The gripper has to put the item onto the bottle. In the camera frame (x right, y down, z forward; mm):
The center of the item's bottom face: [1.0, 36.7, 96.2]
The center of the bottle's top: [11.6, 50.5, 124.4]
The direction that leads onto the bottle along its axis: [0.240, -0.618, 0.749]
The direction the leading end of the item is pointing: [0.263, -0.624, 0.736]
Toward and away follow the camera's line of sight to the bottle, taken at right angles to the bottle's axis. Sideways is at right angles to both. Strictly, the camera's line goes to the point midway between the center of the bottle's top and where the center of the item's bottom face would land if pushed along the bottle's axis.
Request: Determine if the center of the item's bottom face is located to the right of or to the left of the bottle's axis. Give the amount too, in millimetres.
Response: 9.2 mm left
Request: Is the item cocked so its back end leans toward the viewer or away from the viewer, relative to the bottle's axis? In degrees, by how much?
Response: 1° away
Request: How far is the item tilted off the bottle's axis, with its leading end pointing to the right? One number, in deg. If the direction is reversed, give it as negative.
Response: 1
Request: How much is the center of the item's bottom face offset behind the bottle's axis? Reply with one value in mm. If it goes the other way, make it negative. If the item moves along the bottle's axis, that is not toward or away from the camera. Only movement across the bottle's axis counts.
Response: -28.0
